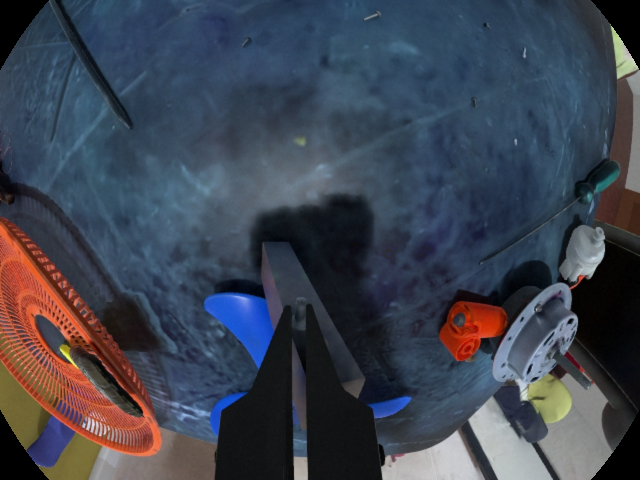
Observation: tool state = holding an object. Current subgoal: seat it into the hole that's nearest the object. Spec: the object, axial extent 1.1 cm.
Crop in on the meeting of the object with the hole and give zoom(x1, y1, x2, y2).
zoom(240, 270, 360, 390)
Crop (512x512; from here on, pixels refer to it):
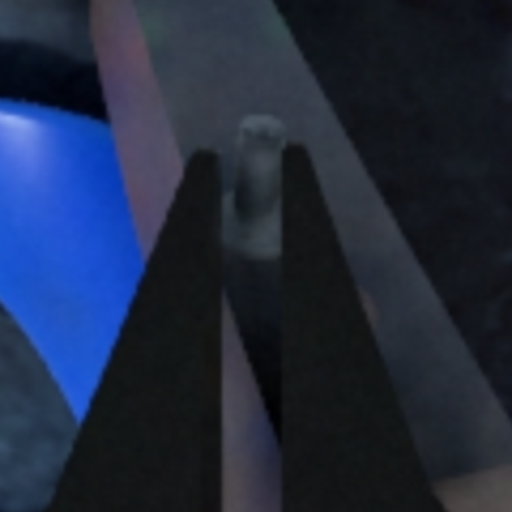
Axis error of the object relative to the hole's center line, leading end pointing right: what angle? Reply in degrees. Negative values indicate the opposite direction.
-1
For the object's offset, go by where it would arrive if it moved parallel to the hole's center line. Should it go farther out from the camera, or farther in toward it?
Farther in toward the camera, 3.8 mm.
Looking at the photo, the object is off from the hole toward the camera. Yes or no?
No
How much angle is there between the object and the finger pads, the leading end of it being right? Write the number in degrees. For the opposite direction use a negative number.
-7
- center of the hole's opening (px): (330, 310)
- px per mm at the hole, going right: 14.5
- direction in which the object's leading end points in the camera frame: [-0.14, 0.90, 0.42]
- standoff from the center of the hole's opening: 2.2 mm
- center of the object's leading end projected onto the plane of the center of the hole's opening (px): (247, 263)
